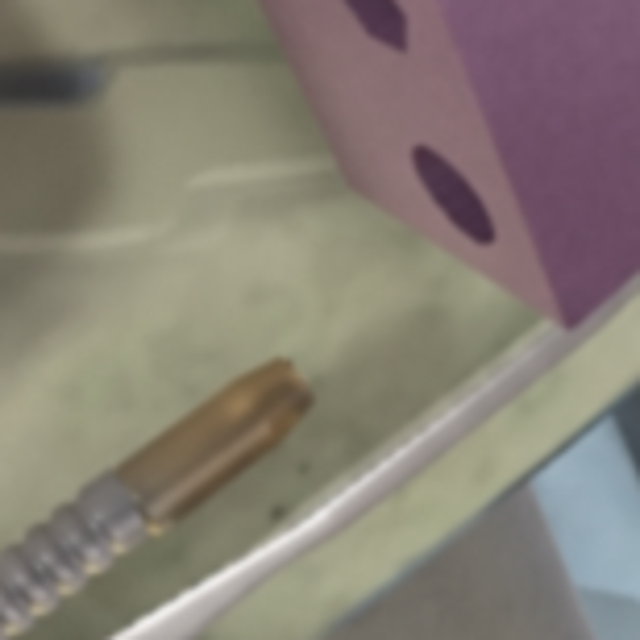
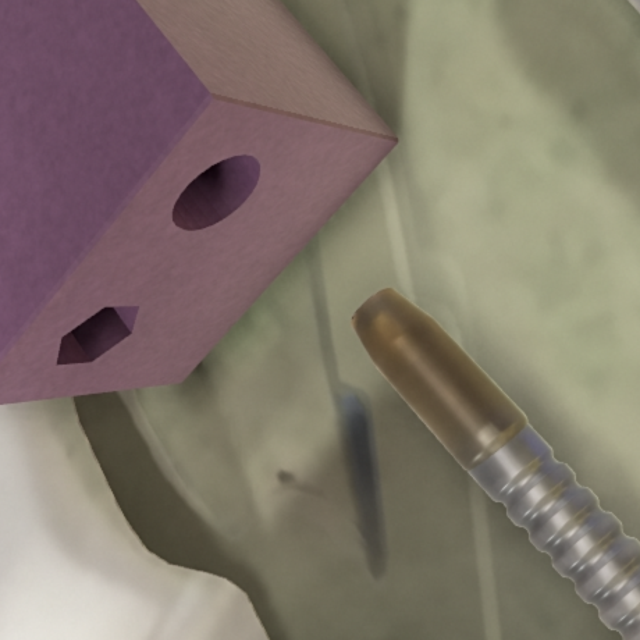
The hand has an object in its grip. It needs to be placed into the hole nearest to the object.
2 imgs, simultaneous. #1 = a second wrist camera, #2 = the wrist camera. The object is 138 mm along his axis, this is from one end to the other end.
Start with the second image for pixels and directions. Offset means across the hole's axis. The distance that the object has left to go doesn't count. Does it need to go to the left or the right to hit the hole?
left
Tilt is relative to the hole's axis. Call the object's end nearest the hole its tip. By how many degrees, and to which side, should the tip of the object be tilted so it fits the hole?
4° to the right
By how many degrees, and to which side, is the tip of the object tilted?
4° to the left
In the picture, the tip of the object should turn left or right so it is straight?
right
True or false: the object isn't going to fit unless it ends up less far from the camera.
False
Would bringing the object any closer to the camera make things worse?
Yes
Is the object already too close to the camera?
Yes
